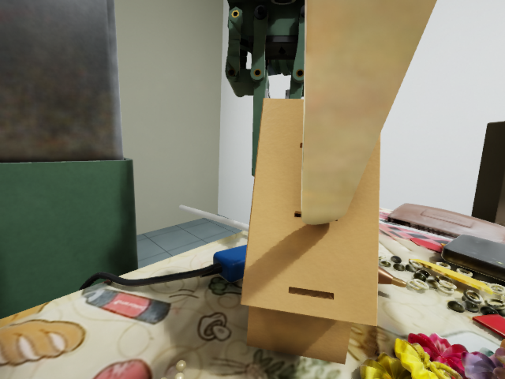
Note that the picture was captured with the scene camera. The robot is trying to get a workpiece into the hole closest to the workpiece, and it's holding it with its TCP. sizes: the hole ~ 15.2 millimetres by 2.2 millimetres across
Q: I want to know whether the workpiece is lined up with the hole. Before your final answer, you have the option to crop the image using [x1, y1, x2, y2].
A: [250, 100, 450, 300]
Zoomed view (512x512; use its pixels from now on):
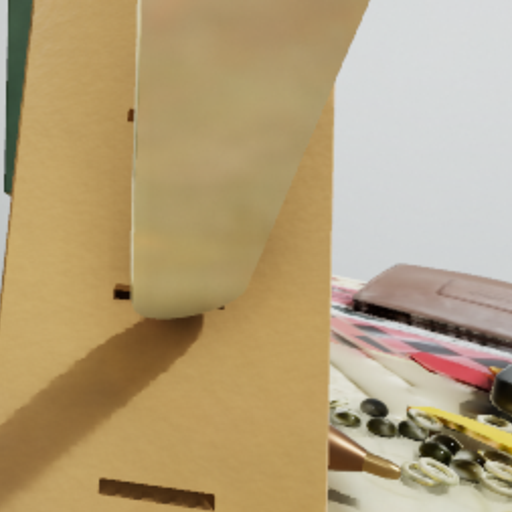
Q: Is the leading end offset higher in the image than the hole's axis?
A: No
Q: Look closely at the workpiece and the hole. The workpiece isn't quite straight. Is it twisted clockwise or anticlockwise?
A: anticlockwise
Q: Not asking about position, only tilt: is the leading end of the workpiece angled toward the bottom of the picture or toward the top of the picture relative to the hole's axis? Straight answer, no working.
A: Down
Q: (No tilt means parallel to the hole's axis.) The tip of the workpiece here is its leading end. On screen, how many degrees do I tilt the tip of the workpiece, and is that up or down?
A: 19°, up
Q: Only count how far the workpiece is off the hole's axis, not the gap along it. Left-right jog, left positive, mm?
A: 1.9 mm
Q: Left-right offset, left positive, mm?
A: -1.9 mm
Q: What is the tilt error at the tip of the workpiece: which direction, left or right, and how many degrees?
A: Right, 3°
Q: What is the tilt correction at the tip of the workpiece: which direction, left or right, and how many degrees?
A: Left, 3°
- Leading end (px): [183, 312]
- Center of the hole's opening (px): [168, 296]
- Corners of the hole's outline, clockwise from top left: [114, 283], [225, 294], [224, 309], [113, 298]
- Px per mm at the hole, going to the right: 7.3
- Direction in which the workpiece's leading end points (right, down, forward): [0.18, 0.49, 0.86]
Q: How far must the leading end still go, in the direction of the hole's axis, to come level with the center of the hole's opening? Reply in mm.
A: Can't tell exactly when looking along the axis: roughly 0 to 5 mm. A side view would settle it.
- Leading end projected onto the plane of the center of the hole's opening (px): [183, 312]
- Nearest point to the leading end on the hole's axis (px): [168, 296]
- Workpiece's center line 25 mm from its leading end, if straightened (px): [222, 301]
